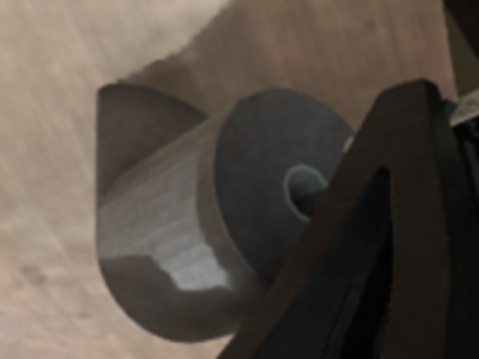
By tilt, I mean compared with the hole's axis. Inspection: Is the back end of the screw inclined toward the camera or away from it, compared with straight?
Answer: The back end is inclined 7° toward the camera.
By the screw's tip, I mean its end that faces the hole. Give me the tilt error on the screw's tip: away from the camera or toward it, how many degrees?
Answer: Away from the camera, 7°
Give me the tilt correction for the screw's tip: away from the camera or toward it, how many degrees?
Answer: Toward the camera, 7°
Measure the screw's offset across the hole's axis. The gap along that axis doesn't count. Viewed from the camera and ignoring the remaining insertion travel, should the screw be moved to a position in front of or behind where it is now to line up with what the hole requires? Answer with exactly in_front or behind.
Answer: behind
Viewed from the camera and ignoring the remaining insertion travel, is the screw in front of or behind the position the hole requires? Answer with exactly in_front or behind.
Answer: in_front
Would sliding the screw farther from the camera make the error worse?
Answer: No
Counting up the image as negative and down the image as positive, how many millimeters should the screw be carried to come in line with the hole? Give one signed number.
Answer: +2.6 mm
